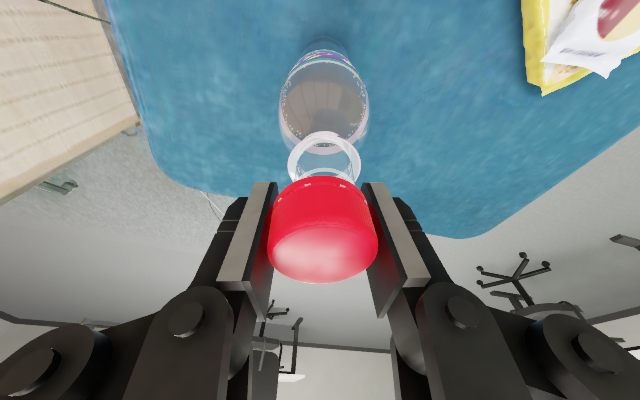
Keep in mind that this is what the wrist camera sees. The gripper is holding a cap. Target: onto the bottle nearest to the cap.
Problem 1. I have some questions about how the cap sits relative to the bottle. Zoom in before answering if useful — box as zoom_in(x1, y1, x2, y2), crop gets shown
zoom_in(220, 130, 430, 340)
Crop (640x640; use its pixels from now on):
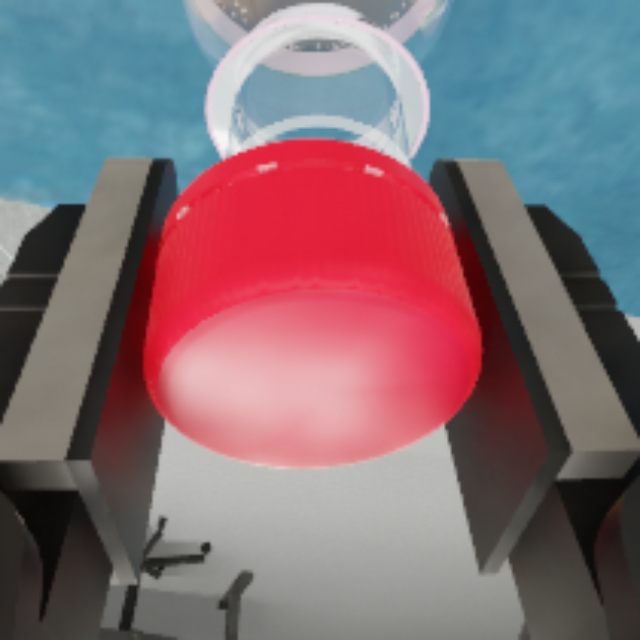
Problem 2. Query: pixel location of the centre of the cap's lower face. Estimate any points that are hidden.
x=306, y=256
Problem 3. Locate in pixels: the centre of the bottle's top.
x=318, y=194
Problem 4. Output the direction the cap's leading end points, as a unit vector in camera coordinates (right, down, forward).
[-0.05, -0.65, 0.76]
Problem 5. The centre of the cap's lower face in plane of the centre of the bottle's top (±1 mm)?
no
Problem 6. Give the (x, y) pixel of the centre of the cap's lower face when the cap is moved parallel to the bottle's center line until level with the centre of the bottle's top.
x=307, y=170
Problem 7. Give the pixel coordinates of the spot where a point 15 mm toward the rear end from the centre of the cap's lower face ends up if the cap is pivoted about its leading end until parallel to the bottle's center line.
x=304, y=380
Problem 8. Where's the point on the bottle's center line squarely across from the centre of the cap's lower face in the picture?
x=318, y=281
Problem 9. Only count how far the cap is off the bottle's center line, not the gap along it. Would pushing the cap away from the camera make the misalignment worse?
No
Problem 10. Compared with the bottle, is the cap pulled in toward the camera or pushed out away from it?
Pulled in
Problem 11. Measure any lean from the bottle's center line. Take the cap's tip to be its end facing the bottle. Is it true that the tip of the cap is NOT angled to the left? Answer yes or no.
no
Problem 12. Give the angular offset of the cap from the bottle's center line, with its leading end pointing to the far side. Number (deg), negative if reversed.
3.0
